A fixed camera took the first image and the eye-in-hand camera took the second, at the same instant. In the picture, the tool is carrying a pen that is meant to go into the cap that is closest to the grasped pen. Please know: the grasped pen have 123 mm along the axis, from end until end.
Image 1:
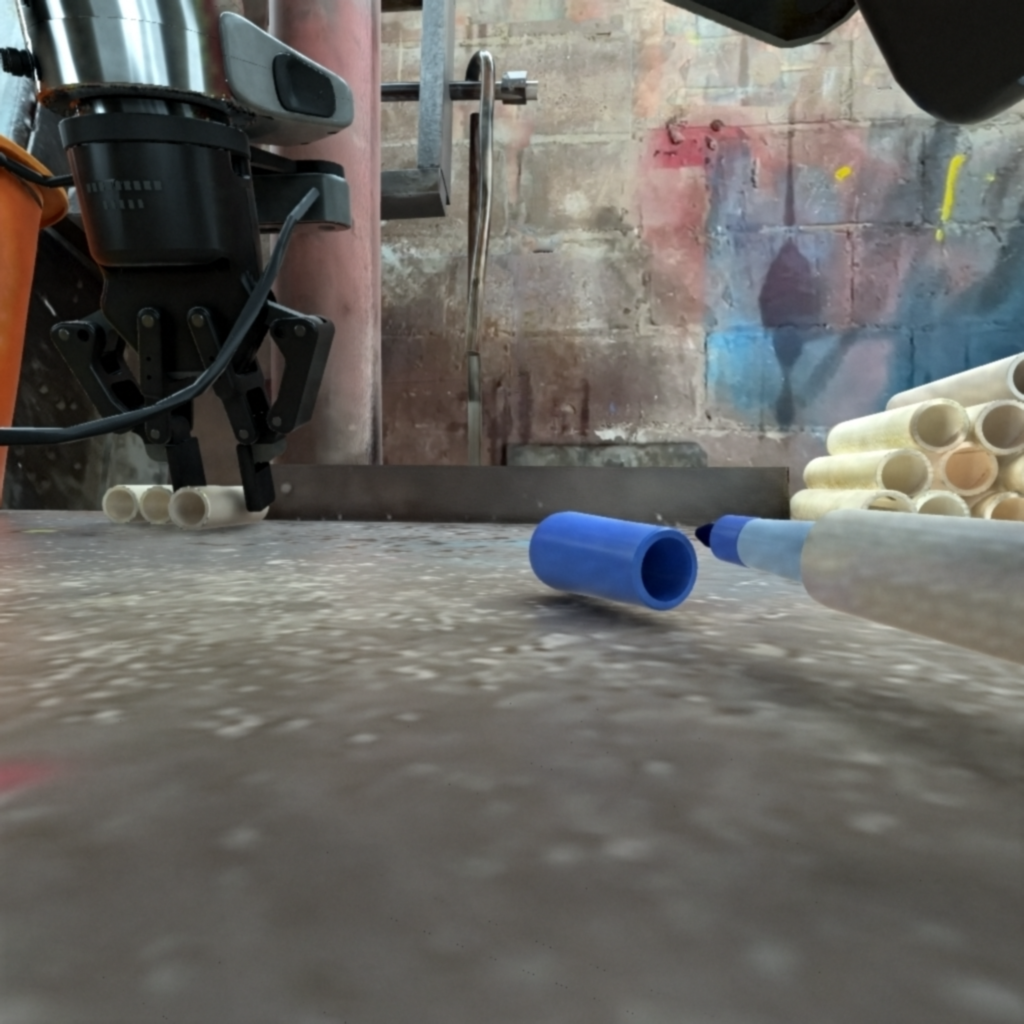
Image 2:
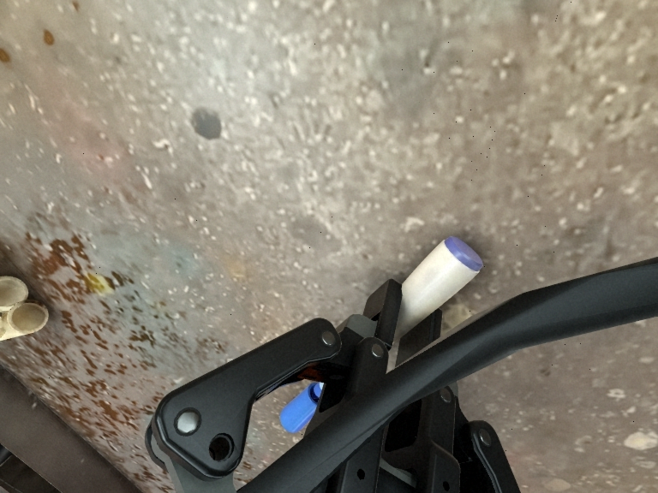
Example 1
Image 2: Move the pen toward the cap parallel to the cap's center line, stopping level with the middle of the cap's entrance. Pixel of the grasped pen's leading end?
(310, 400)
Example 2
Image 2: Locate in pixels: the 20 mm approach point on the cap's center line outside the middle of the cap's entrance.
(334, 377)
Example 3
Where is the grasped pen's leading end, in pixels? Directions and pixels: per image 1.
(698, 532)
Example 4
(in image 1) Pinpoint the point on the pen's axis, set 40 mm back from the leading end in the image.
(930, 575)
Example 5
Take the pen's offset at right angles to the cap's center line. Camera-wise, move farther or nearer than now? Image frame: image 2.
Farther
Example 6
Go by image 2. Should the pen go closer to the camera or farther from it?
Farther
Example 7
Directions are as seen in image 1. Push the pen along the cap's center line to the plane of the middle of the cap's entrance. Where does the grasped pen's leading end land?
(684, 531)
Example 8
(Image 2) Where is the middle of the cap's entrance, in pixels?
(318, 393)
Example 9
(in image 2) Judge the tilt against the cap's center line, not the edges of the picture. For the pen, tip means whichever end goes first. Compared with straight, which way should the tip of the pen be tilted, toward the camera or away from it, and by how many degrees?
Away from the camera, 4°
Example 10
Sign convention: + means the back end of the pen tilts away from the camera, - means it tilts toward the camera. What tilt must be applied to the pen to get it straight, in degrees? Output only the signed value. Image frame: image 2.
-4
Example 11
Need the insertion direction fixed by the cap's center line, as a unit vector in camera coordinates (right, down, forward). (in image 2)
[-0.51, 0.70, 0.51]
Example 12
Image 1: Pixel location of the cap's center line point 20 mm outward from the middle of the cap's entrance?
(756, 585)
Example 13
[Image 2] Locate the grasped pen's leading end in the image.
(313, 397)
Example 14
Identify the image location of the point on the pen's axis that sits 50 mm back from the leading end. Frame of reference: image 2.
(363, 349)
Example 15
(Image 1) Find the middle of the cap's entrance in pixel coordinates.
(667, 569)
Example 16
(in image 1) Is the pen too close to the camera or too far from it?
Too far
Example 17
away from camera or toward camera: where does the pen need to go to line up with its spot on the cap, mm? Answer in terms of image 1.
toward camera, 2.7 mm
